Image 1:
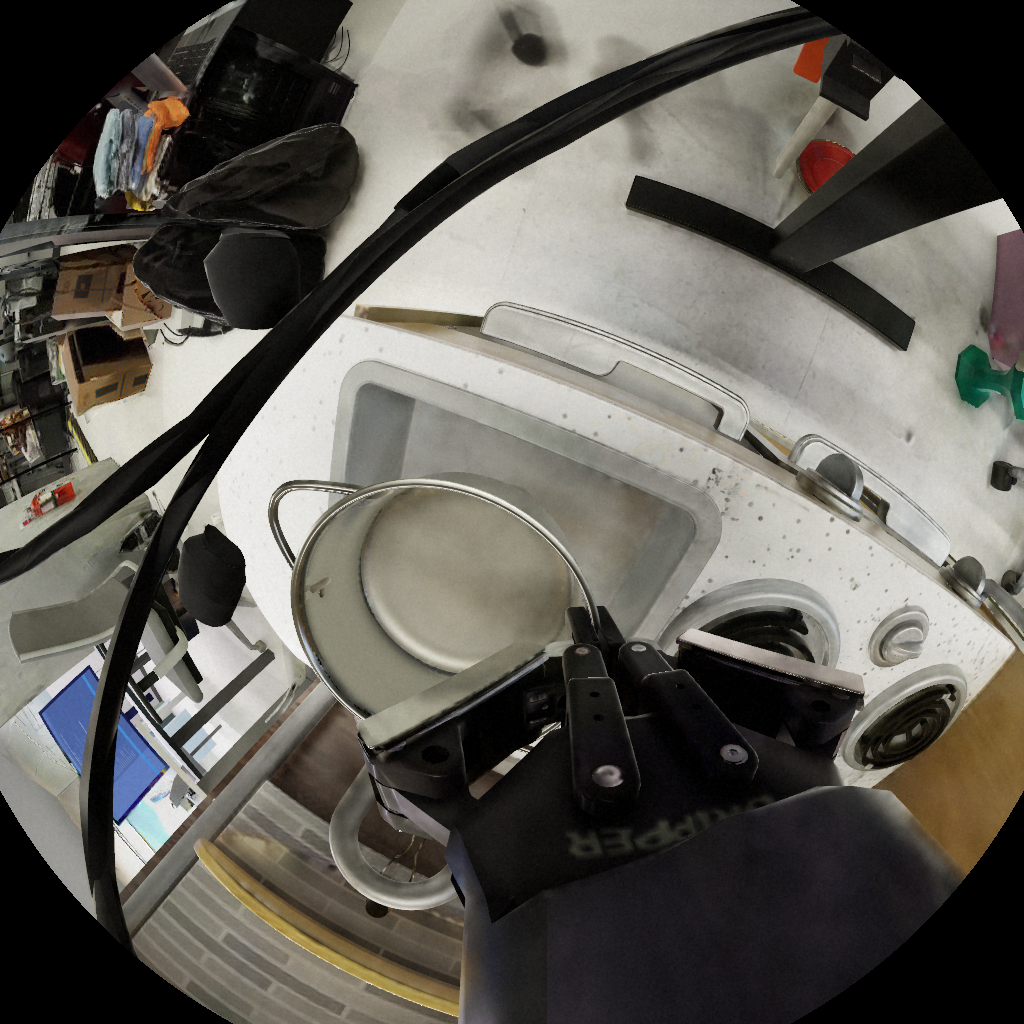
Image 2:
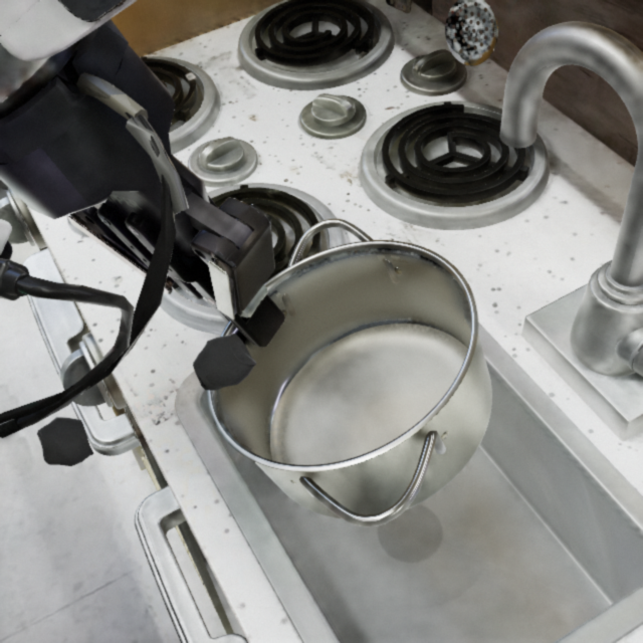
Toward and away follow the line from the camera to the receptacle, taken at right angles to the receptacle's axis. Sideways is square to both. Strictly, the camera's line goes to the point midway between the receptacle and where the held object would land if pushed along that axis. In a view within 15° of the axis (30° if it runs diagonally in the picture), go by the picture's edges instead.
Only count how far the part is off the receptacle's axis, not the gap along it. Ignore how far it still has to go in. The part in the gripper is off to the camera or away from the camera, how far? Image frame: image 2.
Away from the camera, 1.0 mm.

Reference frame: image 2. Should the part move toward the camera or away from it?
toward

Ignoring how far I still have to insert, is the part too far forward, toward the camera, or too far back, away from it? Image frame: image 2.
It's too far back.

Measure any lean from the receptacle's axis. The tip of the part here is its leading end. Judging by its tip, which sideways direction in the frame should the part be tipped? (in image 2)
Left

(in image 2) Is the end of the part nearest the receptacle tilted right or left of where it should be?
right

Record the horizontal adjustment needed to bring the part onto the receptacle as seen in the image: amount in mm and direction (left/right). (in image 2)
14.5 mm right

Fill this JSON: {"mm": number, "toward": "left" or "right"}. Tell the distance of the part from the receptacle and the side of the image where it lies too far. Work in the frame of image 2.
{"mm": 14.5, "toward": "left"}

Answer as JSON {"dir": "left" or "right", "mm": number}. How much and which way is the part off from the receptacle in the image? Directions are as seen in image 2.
{"dir": "left", "mm": 14.5}
